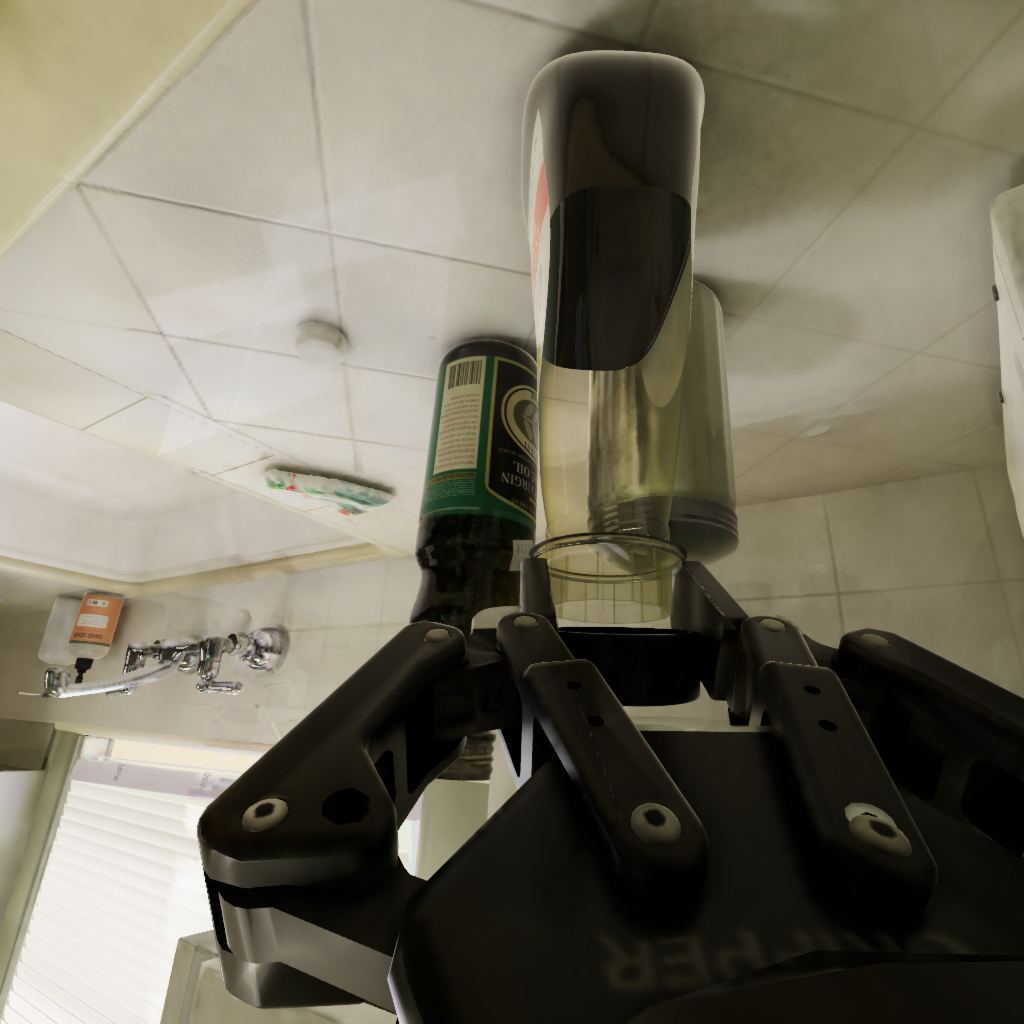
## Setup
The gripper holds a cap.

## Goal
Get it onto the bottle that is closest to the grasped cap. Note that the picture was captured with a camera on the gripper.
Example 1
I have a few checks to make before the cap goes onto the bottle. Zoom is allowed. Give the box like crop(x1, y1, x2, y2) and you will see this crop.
crop(440, 490, 760, 810)
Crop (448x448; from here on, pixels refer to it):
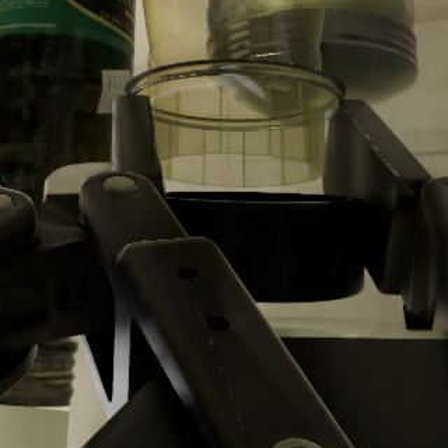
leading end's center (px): x=250, y=195
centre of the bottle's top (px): x=233, y=171
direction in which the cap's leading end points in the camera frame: [0.02, -0.99, 0.15]
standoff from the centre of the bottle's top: 5.3 mm
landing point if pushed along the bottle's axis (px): x=250, y=167
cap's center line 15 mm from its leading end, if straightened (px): x=251, y=279

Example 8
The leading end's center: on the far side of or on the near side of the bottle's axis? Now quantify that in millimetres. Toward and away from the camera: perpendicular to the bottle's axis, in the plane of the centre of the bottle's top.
near side, 4.7 mm

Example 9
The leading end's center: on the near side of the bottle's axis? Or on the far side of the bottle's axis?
near side

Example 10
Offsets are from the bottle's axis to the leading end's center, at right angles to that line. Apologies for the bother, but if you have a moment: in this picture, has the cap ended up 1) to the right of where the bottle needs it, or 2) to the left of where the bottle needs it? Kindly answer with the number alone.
1

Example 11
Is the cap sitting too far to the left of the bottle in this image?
No

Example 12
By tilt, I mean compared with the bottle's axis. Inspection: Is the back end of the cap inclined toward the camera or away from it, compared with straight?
The back end is inclined 12° away from the camera.

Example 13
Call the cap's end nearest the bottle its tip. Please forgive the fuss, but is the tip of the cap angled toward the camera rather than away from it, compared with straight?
Yes
